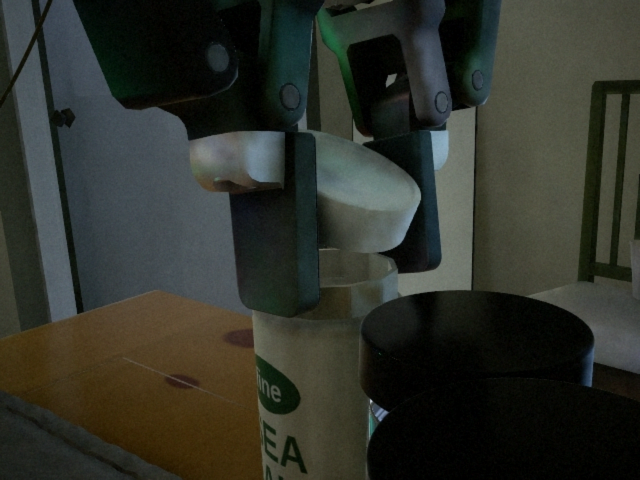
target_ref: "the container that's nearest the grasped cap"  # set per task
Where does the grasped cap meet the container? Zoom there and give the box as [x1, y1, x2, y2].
[180, 80, 430, 330]
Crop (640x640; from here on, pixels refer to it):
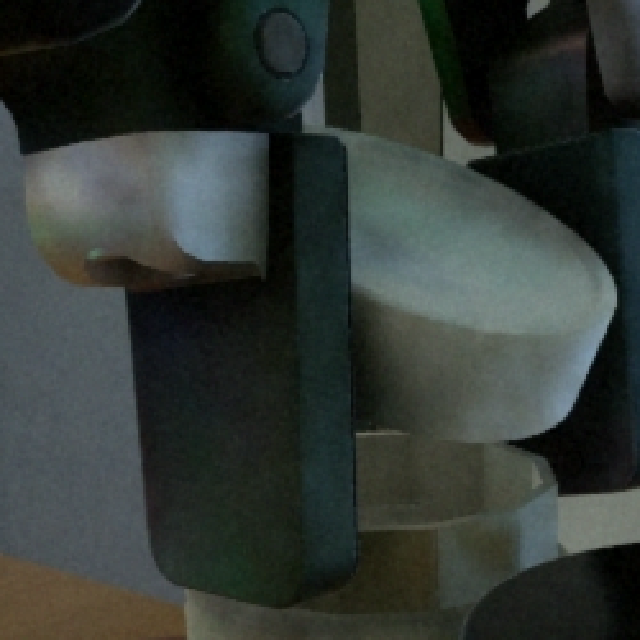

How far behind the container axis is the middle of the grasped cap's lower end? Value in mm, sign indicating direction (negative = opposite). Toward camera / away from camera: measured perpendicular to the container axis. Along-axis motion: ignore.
0.0

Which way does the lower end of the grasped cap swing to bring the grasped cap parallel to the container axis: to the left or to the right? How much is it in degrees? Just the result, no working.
right, 20°

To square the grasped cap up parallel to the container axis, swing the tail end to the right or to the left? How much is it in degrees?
left, 20°

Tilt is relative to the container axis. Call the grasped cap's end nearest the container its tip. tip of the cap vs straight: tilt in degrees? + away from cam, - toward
+15°

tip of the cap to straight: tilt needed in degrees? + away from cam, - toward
-15°

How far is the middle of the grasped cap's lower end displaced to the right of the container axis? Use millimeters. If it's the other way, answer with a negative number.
0.2

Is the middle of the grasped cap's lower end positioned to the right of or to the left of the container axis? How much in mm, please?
right, 0.2 mm
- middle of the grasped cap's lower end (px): (376, 324)
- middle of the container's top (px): (378, 475)
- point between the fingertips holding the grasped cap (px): (424, 538)
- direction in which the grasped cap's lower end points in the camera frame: [-0.31, 0.83, 0.46]
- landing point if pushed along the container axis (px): (380, 475)
